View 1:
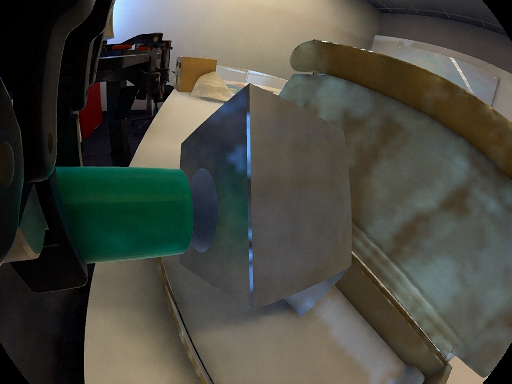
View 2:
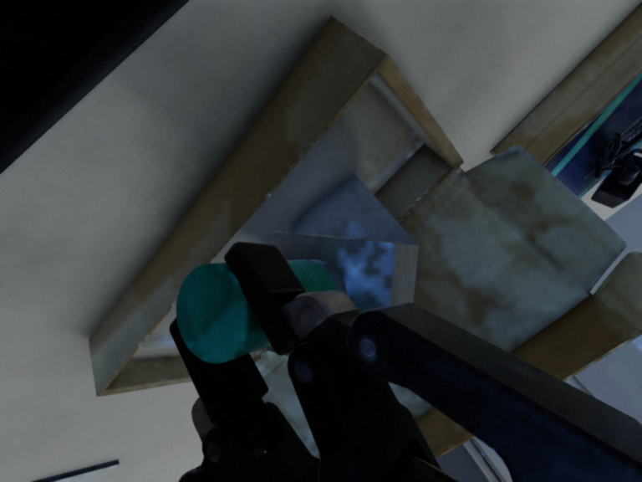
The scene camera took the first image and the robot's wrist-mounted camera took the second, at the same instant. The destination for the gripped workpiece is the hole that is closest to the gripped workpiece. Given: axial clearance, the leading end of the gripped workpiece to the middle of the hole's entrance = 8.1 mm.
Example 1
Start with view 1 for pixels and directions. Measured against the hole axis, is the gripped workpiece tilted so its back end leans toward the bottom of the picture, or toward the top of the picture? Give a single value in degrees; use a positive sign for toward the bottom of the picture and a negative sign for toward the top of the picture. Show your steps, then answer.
Leading end at (178, 211)
30 mm back along its center line: (98, 214)
If it were straight, that would be at (98, 209)
The difference has a component of 5.0 px toward the bottom of the picture
At about 3.01 px/mm, that's 5.0 / 3.01 = 1.7 mm
Its back end leans asin(1.7 / 30) = 3° that way, so its leading end points toward the top of the picture
So: 3
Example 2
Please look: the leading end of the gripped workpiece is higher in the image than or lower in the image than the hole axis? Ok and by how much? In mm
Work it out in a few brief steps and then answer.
Leading end at (178, 211), hole at (198, 210)
Gap along the axis ≈ 8.1 mm
Pushed straight in, it lands at (198, 211)
Its miss has a component of 1.6 px toward the bottom of the picture
Scale that way ≈ 2.57 px/mm
Offset = 1.6 / 2.57 = 0.6 mm
So: 0.6 mm lower
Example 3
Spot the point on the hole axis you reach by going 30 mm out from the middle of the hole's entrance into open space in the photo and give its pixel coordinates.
(120, 208)
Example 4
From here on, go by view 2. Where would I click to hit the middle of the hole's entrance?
(315, 293)
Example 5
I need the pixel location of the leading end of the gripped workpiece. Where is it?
(306, 293)
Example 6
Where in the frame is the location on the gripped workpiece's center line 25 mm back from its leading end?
(274, 300)
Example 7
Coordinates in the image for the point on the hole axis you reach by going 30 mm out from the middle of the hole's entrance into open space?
(282, 300)
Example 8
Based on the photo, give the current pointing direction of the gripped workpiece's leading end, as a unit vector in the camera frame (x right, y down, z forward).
[0.47, 0.02, 0.88]
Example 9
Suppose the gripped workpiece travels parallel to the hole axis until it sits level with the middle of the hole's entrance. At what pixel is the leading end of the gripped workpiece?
(314, 291)
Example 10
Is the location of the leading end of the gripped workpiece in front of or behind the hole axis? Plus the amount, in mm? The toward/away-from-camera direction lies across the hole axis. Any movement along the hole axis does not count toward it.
0.4 mm behind
